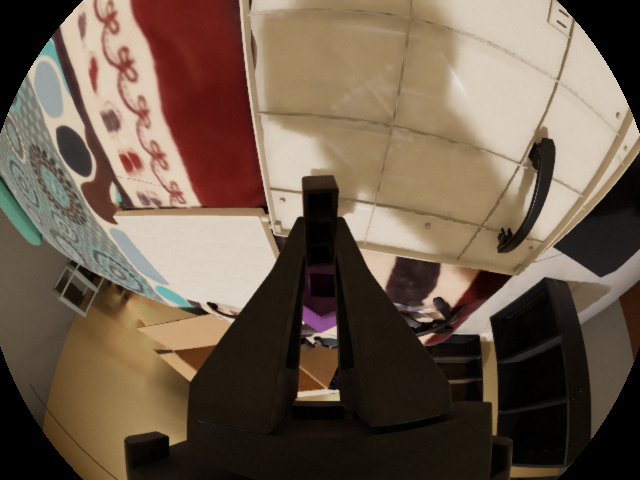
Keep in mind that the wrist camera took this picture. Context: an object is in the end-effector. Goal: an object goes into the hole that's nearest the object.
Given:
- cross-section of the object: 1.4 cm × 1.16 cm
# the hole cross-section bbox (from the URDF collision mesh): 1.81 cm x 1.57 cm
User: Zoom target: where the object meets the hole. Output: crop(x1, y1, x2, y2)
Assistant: crop(240, 150, 400, 310)
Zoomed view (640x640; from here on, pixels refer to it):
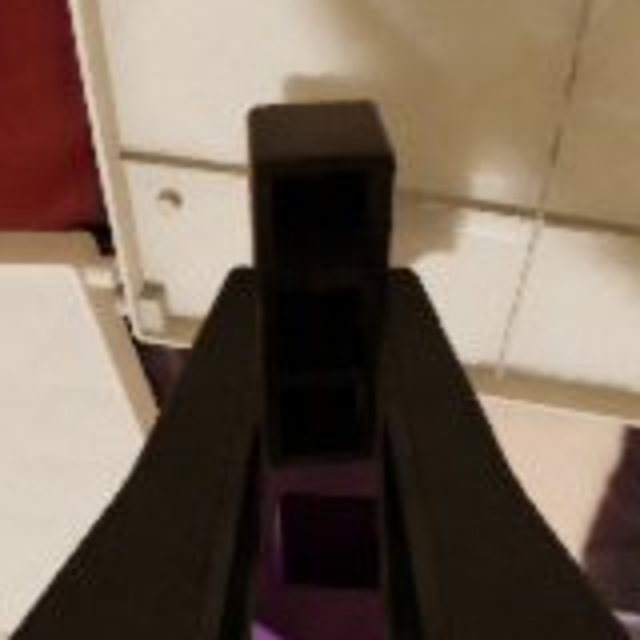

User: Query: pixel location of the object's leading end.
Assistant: (315, 432)

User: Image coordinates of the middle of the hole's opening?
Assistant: (333, 539)

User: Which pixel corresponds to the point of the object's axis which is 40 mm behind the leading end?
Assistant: (318, 158)

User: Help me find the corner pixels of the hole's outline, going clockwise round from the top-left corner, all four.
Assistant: (278, 491), (395, 498), (391, 590), (268, 582)

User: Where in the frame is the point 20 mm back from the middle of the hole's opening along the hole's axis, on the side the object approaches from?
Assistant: (335, 468)

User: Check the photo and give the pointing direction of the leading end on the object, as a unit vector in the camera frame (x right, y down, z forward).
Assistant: [-0.01, 0.74, 0.68]

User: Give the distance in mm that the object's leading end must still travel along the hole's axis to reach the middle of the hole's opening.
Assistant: 26 mm

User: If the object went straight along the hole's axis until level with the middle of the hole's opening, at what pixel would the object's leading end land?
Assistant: (316, 529)

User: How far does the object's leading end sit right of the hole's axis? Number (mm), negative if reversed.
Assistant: -3

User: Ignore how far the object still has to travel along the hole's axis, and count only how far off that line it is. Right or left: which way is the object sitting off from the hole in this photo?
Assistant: left

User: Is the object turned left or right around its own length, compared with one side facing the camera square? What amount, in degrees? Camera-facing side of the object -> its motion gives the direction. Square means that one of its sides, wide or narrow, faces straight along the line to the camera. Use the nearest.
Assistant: right, 7°

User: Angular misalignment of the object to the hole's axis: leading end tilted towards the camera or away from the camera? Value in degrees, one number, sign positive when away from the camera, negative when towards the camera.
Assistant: -8

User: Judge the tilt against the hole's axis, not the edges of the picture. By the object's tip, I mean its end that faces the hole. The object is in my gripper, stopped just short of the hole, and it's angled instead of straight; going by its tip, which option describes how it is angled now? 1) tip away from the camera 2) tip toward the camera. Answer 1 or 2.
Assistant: 2

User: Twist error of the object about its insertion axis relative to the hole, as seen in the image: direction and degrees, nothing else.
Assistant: counterclockwise 11°

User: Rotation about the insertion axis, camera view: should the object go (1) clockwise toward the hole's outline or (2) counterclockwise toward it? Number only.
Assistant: 1

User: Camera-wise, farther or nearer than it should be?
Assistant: Farther

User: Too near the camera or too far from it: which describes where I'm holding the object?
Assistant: Too far from it.

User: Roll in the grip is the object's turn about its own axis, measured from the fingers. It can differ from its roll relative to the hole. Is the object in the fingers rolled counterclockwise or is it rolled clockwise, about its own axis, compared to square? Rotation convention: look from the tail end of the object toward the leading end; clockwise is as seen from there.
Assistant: counterclockwise

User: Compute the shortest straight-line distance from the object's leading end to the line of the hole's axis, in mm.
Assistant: 3 mm
